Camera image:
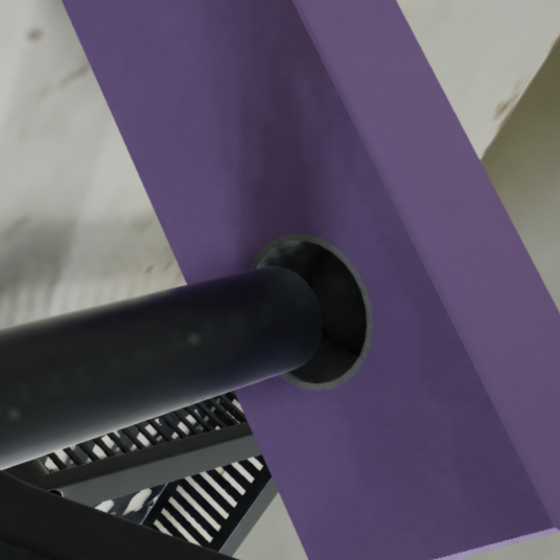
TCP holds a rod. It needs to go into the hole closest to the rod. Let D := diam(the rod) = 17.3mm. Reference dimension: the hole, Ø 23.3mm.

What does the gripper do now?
Tilt the rod's tail end 2.8 deg away from the viewer, pivoting on its leading end. Move the rod 4.9 mm toward the viewer. Then push it straight in.
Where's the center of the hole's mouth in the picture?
(304, 312)
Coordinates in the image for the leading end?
(278, 318)
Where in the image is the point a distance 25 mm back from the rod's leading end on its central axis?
(176, 347)
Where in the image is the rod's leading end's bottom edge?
(293, 369)
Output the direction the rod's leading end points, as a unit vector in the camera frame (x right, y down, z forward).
[0.73, -0.14, 0.67]
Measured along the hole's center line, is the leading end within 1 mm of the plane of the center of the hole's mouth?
Yes
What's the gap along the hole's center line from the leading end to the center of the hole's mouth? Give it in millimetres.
0.8 mm
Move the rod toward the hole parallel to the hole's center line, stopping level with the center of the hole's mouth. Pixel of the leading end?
(281, 317)
